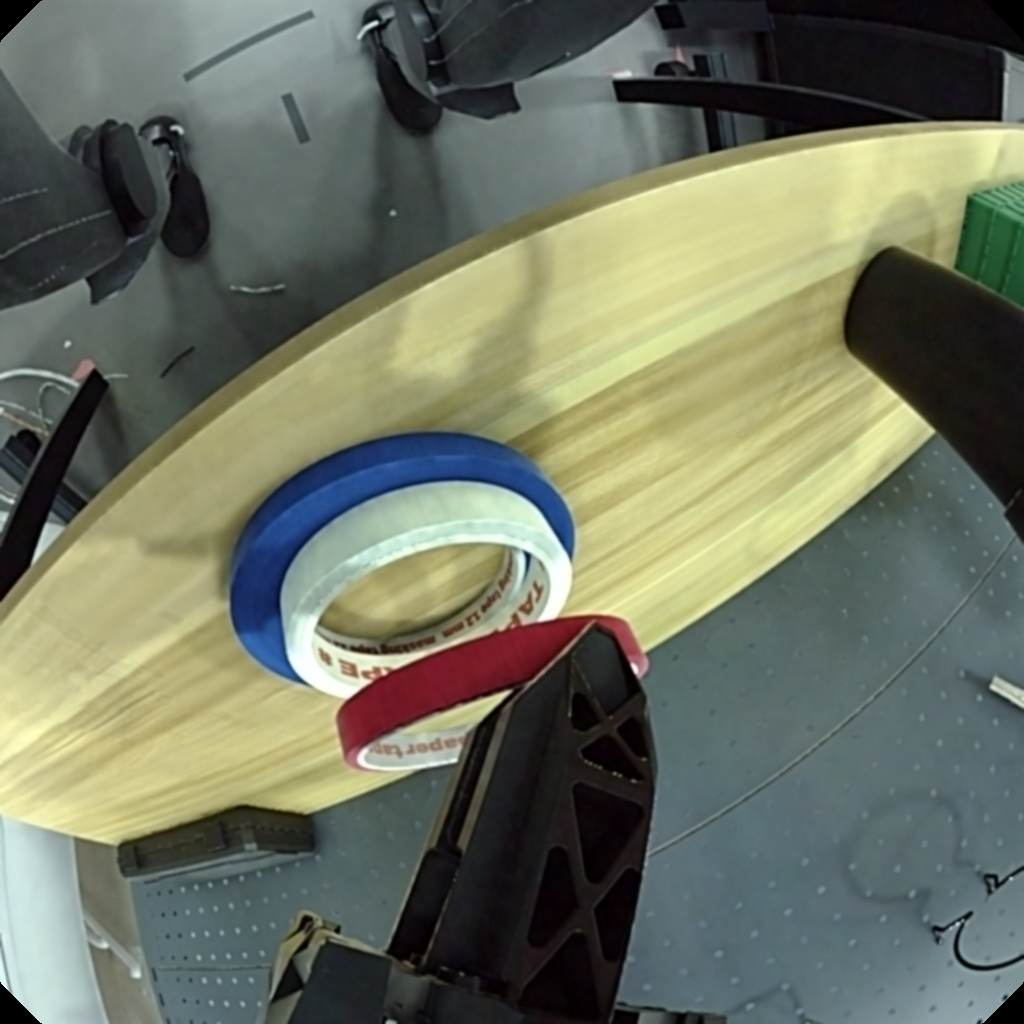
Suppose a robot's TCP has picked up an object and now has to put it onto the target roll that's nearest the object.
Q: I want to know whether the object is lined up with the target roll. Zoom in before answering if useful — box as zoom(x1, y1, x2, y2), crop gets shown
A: zoom(160, 350, 660, 850)
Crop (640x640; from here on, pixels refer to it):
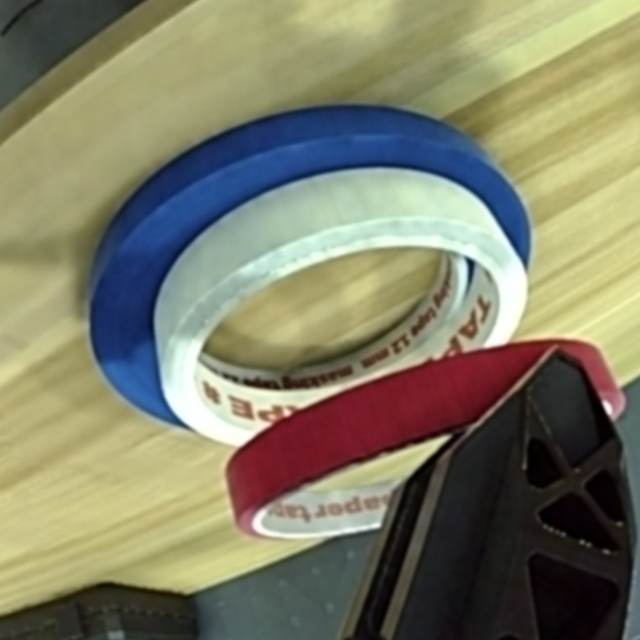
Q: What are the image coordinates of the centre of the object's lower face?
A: (420, 435)
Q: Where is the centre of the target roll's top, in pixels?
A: (358, 360)
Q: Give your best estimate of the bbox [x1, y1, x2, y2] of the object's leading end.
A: [224, 337, 602, 496]
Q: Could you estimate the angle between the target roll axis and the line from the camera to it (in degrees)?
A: 60 deg
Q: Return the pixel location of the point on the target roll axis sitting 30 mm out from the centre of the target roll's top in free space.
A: (403, 472)
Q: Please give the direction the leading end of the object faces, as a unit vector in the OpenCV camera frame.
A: [-0.33, -0.76, 0.56]
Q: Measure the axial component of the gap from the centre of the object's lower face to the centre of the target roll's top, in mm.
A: 23 mm
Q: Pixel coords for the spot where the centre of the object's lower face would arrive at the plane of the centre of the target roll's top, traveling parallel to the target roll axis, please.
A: (384, 351)
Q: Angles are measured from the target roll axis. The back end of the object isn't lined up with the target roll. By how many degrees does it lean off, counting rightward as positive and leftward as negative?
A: -4°
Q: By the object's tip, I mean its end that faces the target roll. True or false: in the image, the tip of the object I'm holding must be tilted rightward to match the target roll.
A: False
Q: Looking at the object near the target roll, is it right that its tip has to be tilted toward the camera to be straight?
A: No
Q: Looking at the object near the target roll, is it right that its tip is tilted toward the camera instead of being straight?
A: Yes
